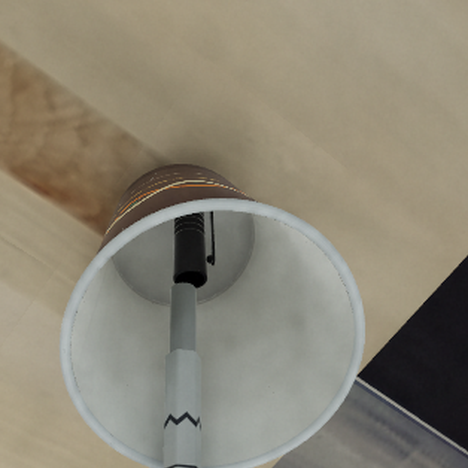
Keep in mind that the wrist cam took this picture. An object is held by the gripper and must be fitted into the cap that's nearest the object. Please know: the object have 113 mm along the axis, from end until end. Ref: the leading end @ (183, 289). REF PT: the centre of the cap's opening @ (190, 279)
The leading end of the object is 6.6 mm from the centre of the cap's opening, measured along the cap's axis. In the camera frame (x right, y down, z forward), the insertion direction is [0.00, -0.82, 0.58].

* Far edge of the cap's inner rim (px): (190, 288)
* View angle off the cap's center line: 54 degrees
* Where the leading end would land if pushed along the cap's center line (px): (183, 274)

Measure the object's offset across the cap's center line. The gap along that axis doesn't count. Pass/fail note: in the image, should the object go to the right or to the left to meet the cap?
To the right

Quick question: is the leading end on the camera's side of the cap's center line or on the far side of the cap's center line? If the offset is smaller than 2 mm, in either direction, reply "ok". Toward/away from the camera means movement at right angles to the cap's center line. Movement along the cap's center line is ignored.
Camera's side

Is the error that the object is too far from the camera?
No
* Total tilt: 1 degree
